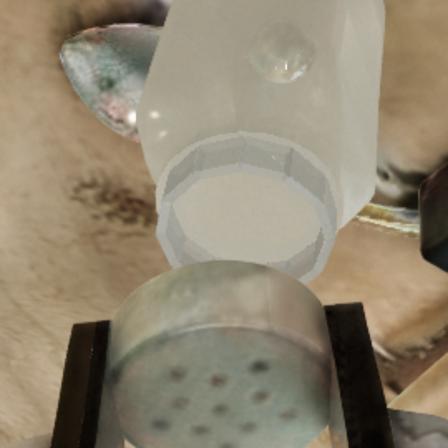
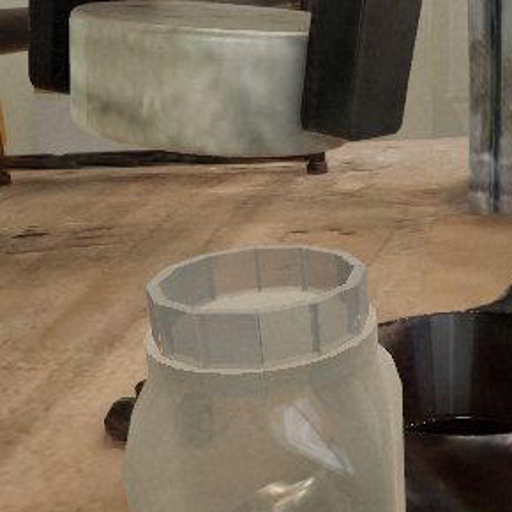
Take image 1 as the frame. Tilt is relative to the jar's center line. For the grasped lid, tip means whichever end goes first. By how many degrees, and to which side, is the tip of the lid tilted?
9° to the left
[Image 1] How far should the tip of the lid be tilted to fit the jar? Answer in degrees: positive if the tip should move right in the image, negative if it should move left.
+9°
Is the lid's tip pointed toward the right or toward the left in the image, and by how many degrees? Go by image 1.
Toward the left, 9°
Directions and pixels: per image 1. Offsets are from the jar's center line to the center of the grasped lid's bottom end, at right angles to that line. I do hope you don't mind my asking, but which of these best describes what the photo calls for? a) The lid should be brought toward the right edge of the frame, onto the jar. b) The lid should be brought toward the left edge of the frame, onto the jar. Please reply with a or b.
a
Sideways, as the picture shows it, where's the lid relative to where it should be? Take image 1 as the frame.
Too far left
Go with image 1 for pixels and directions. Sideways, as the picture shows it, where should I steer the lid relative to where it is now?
Further right
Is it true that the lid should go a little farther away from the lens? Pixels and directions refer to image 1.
No
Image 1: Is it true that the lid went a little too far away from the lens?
Yes
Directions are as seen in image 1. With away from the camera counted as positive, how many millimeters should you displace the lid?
-4.5 mm
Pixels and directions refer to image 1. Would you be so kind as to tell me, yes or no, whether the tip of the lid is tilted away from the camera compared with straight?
Yes
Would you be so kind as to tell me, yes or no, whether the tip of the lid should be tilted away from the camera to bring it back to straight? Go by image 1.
No
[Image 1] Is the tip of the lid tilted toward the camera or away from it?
away
